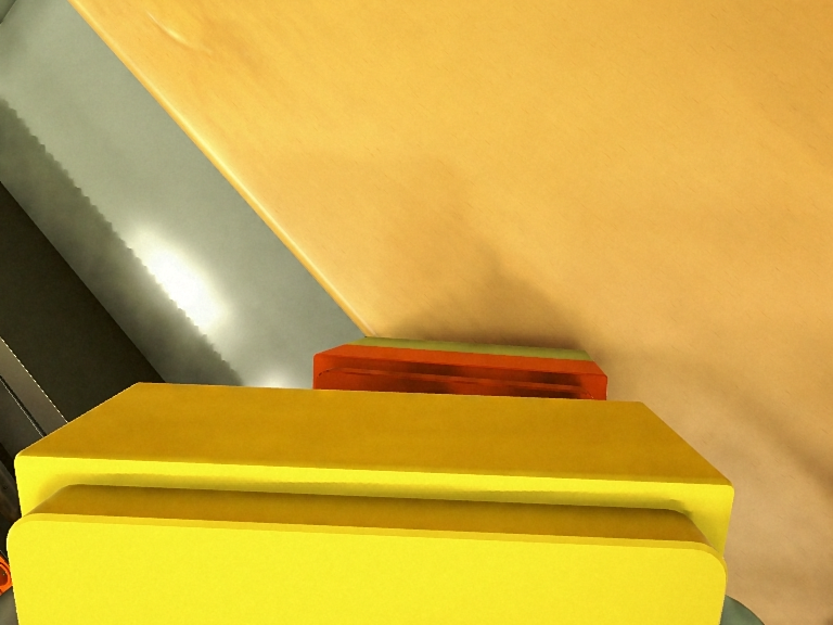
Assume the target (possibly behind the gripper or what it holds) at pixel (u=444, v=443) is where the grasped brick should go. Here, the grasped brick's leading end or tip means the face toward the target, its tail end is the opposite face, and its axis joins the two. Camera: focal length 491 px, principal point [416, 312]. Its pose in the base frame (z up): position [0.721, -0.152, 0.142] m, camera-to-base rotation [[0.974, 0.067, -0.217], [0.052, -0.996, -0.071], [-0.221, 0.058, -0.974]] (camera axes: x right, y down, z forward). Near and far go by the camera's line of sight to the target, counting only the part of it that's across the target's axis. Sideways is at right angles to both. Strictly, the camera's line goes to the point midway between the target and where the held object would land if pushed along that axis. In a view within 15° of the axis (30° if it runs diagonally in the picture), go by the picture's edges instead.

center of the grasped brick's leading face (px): [385, 504]
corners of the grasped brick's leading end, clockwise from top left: [135, 380], [644, 400], [615, 618], [155, 597]
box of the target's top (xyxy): [310, 368, 598, 527]
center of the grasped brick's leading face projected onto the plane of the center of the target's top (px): [437, 424]

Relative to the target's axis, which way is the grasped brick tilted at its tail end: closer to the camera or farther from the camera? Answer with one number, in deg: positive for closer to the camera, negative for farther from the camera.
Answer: -2

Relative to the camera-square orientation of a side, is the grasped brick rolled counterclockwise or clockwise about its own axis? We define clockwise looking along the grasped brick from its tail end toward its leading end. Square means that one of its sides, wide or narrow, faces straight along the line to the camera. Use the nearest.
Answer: counterclockwise

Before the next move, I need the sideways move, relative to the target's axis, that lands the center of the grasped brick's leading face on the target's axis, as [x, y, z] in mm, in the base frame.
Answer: [1.7, -3.9, 0.0]

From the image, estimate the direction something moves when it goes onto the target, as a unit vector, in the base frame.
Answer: [0.00, 0.00, -1.00]

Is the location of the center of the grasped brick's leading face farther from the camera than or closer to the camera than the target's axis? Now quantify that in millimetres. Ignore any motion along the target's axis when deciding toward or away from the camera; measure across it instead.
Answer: closer, 2.8 mm

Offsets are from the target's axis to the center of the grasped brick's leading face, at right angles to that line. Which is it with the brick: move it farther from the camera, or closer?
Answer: Move it farther from the camera, 2.8 mm.

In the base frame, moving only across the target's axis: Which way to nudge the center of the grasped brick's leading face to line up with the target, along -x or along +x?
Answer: +x

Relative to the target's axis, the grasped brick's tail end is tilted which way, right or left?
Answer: right

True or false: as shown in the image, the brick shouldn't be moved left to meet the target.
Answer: True

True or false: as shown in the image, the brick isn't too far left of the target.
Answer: False

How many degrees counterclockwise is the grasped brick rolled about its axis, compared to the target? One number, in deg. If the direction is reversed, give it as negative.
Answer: -1

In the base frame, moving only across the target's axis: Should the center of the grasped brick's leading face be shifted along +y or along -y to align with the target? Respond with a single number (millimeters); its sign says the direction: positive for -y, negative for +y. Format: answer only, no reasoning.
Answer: 3.9

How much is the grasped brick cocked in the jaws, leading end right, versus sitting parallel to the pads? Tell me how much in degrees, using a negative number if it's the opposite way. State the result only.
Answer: 1
